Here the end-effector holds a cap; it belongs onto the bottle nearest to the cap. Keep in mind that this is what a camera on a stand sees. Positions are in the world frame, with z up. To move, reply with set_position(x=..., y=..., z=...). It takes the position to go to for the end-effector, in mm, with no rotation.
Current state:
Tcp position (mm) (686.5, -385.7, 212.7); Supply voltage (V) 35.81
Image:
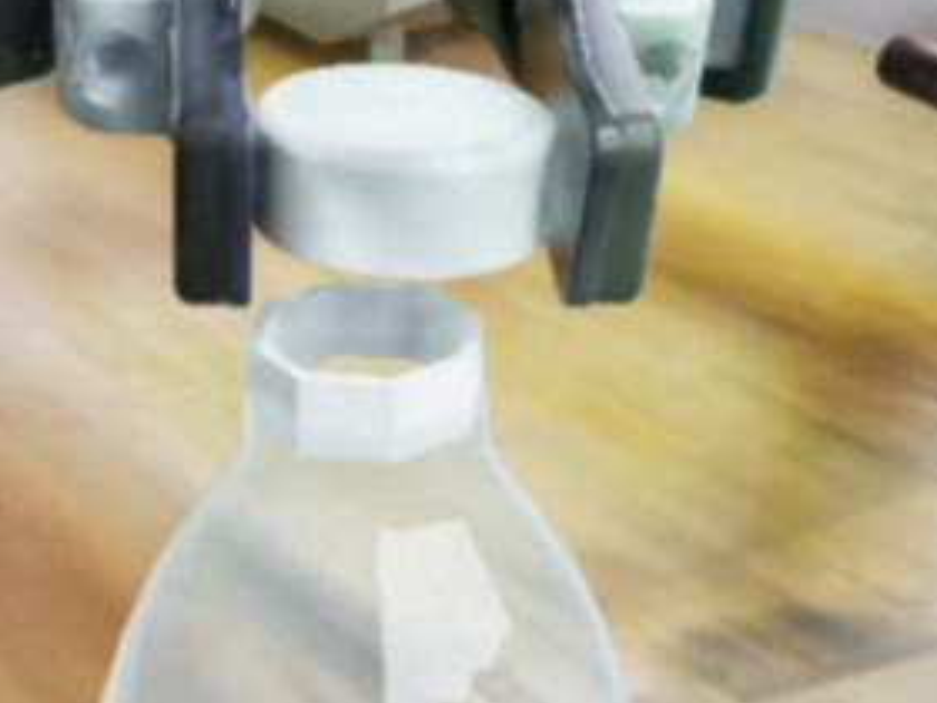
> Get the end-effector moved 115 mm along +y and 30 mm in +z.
set_position(x=686.5, y=-270.7, z=242.7)
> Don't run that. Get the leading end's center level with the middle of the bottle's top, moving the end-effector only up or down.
set_position(x=686.5, y=-385.7, z=202.1)
